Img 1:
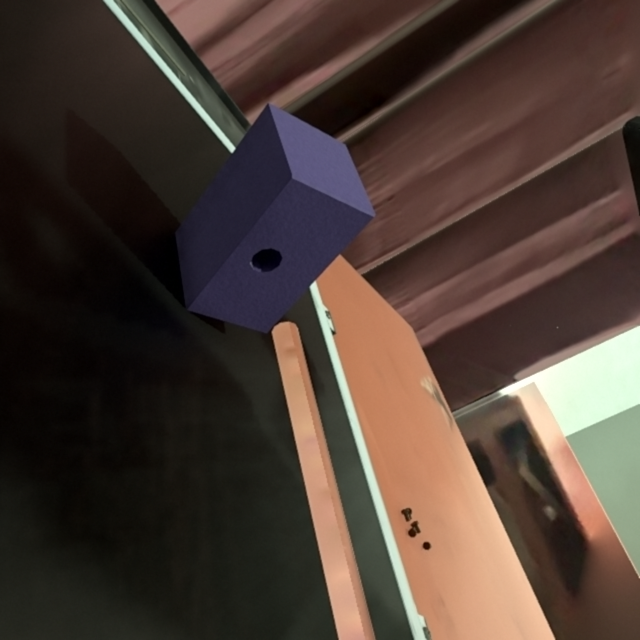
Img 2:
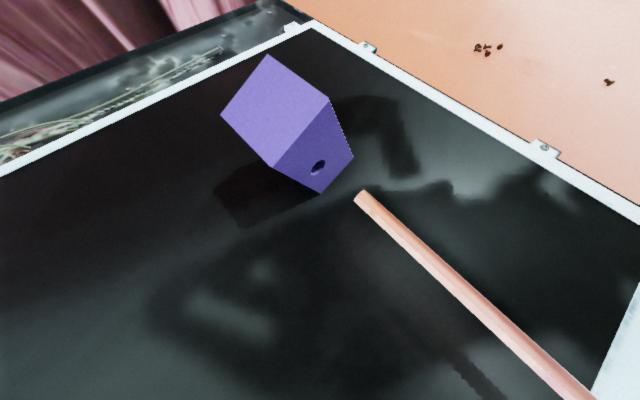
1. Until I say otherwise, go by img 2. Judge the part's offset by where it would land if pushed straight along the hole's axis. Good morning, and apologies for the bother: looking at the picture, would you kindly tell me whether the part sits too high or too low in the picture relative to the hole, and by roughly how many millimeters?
Too high, by 2.8 mm
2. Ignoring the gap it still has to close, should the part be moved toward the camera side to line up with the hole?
Yes
